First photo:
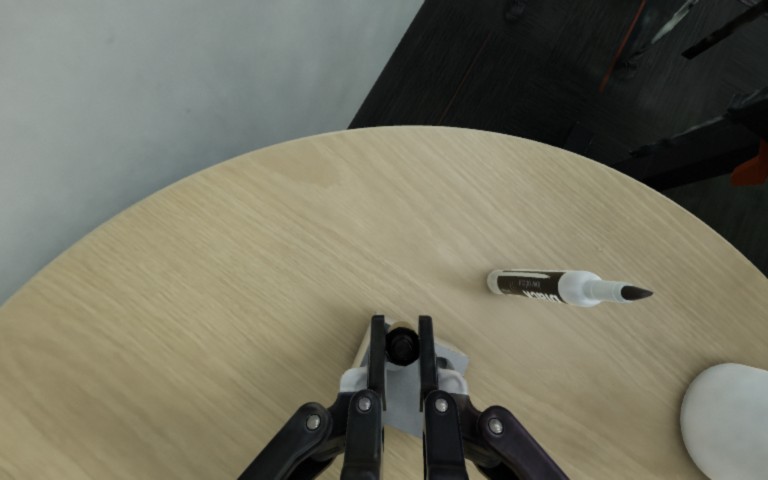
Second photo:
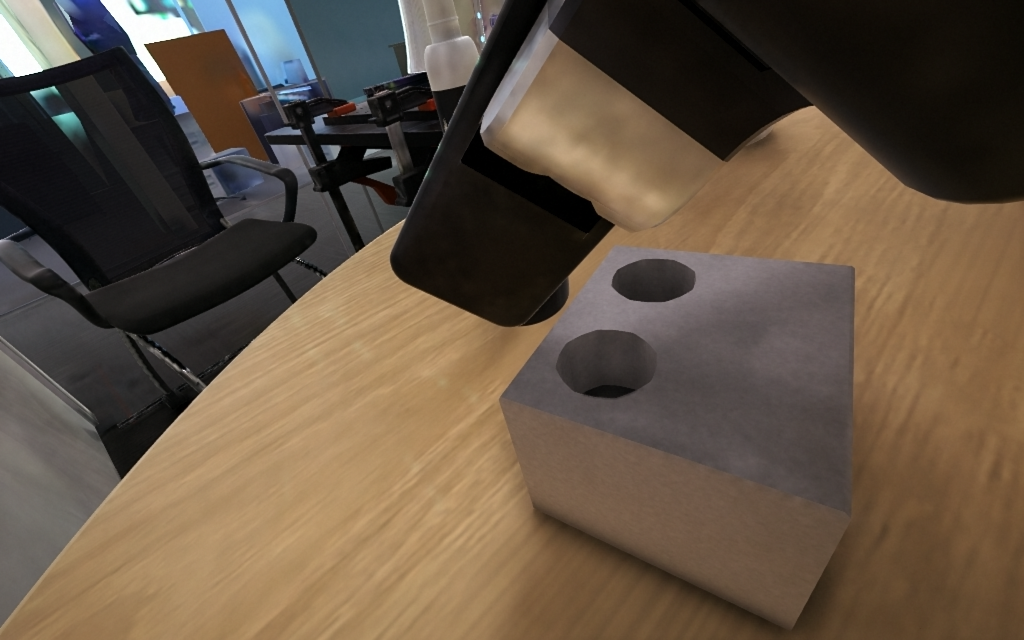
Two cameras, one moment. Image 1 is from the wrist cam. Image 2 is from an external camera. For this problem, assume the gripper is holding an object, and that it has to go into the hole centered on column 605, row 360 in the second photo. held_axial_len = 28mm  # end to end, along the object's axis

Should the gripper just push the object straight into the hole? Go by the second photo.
No. Swing the object's back end 7 deg farther from the camera, pivoting on its leading end. Shift the object 13 mm right and 5 mm closer to the camera. Then push it straight in.
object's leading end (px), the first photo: (401, 336)
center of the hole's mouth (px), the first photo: (393, 354)
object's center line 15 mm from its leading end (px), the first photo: (402, 342)
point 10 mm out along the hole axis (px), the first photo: (395, 358)
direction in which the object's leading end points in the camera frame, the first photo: [0.04, 0.09, 0.99]
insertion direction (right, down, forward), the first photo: [-0.09, 0.10, 0.99]
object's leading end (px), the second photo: (525, 296)
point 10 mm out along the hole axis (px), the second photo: (601, 320)
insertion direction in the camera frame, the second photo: [0.20, 0.79, 0.58]
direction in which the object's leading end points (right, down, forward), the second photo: [0.21, 0.70, 0.68]
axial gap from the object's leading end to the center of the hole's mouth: 15 mm
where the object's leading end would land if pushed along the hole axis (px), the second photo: (538, 354)
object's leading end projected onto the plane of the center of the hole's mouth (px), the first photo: (398, 330)
